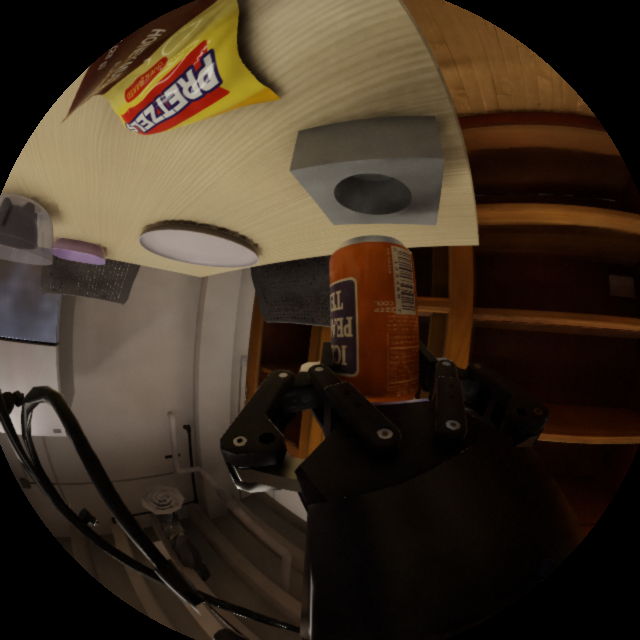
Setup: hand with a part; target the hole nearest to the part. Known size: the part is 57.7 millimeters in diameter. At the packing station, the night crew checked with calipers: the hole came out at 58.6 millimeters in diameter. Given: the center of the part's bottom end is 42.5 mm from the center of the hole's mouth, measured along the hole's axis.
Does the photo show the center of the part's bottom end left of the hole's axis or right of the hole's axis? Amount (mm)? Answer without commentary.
left, 0.1 mm
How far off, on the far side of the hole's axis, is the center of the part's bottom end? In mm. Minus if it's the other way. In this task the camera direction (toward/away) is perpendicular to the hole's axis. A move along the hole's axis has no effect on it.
0.9
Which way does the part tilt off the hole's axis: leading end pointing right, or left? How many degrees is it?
left, 7°
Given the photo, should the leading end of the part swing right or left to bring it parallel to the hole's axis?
right
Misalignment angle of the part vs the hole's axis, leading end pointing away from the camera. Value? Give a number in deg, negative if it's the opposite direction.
2
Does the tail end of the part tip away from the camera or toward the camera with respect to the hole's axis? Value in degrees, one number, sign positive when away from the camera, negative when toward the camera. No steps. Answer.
-2
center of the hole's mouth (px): (372, 196)
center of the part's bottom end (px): (370, 248)
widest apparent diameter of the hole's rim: 78 px
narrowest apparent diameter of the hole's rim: 41 px
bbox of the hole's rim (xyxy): [333, 173, 412, 214]
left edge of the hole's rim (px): (334, 195)
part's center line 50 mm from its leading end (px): (374, 320)
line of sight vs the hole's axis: 57°
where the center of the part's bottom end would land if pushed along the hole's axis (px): (372, 197)
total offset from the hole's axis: 0.9 mm
